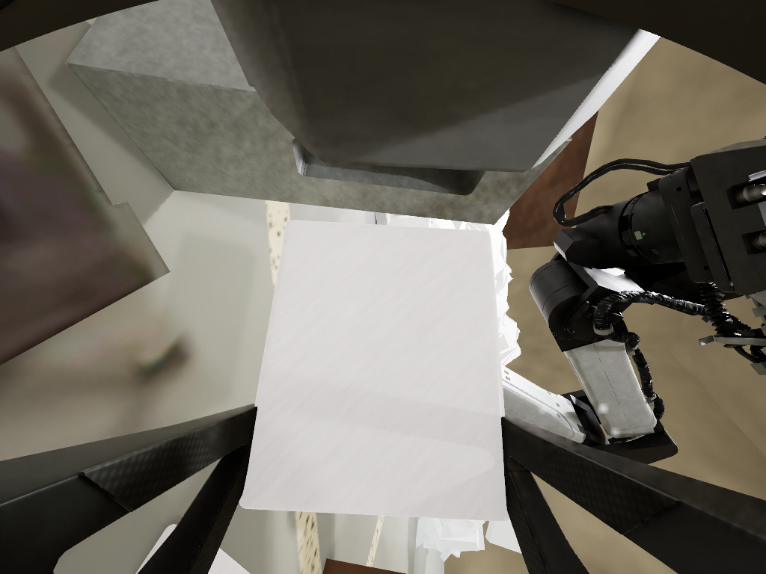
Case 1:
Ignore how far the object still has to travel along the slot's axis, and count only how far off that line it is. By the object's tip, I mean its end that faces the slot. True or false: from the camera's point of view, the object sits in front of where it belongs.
False

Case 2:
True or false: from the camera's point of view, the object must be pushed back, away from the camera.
False

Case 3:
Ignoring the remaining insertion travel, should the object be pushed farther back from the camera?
No.

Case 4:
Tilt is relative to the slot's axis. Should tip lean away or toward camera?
away

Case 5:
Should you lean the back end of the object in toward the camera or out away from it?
toward

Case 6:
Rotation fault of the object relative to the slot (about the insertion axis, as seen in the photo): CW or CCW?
CCW
